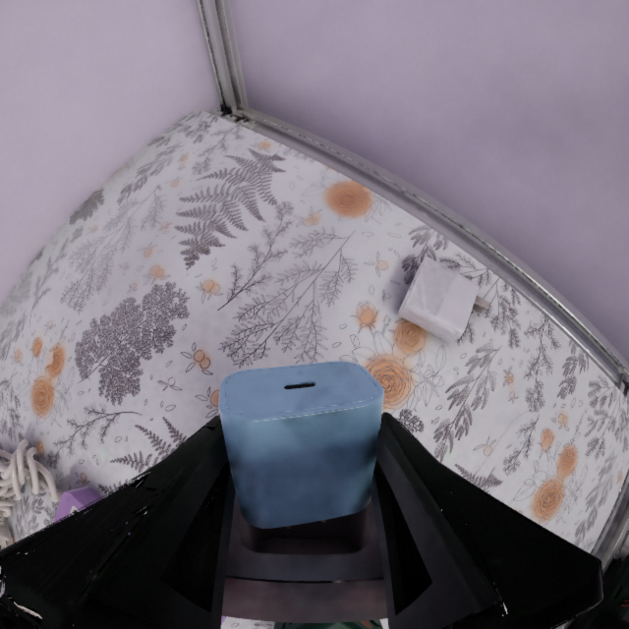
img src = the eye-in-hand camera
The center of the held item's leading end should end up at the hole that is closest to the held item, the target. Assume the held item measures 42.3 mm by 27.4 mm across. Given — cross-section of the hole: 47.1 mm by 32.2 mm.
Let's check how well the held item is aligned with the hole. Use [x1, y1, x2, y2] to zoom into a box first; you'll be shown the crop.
[170, 340, 450, 620]
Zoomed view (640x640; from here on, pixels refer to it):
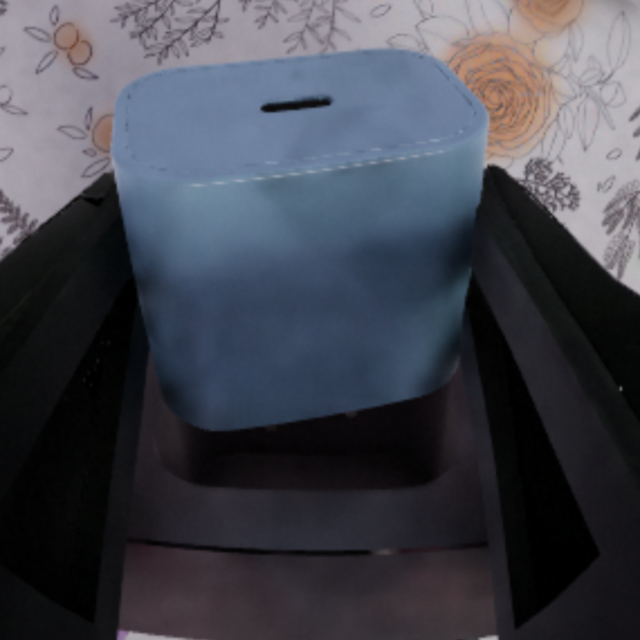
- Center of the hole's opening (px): (307, 414)
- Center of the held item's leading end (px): (308, 411)
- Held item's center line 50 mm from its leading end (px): (297, 157)
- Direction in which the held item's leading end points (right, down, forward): [0.01, 0.97, 0.26]
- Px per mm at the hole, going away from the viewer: 4.3

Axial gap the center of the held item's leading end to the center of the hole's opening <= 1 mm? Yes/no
Yes
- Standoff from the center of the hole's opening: 0.6 mm
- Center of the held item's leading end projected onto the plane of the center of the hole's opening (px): (308, 414)

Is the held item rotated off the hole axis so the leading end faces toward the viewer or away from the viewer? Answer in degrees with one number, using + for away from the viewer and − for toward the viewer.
6

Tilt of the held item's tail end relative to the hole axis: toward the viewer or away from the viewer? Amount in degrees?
Toward, 6 degrees

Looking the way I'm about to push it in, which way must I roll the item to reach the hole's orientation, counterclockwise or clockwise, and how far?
Clockwise, 14°.

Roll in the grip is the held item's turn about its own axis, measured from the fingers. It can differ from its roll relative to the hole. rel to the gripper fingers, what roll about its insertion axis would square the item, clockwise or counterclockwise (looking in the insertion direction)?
clockwise

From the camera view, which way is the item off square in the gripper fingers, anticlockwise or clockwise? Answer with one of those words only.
anticlockwise

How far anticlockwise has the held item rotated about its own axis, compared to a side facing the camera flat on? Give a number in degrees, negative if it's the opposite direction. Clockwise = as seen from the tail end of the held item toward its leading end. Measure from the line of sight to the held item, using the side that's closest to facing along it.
10
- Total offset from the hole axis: 0.1 mm
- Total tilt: 6 degrees
